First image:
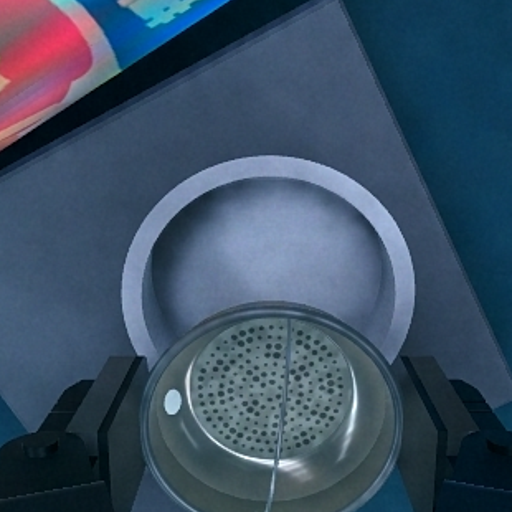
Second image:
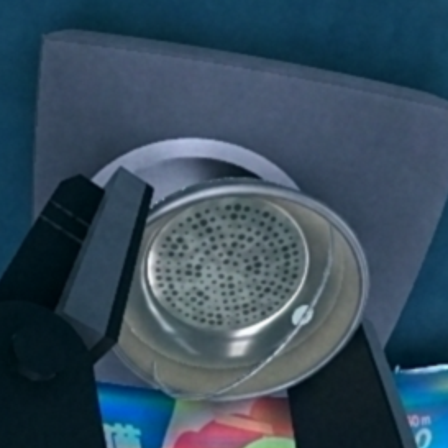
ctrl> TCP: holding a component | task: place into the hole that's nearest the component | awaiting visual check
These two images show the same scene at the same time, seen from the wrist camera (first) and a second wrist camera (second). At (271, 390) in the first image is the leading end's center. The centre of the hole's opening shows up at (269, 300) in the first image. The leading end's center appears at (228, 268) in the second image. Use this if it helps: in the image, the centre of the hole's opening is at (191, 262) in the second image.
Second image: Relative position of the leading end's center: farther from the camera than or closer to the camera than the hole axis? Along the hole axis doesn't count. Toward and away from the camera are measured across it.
Closer

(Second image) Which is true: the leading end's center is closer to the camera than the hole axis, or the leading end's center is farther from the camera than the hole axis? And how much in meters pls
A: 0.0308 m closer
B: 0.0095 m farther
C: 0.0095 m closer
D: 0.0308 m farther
C
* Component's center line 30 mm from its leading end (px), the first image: (273, 478)
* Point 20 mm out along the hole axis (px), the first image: (272, 339)
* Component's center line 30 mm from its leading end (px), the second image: (247, 372)
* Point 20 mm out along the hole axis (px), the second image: (192, 310)
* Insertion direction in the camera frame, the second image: [-0.05, -0.30, 0.95]
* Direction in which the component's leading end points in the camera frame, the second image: [-0.07, -0.30, 0.95]
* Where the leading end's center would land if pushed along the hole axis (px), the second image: (222, 227)
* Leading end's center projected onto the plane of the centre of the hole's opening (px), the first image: (268, 351)

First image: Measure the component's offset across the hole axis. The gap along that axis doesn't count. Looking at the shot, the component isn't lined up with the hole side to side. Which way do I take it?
Right

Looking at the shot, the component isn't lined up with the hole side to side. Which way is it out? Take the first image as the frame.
Left
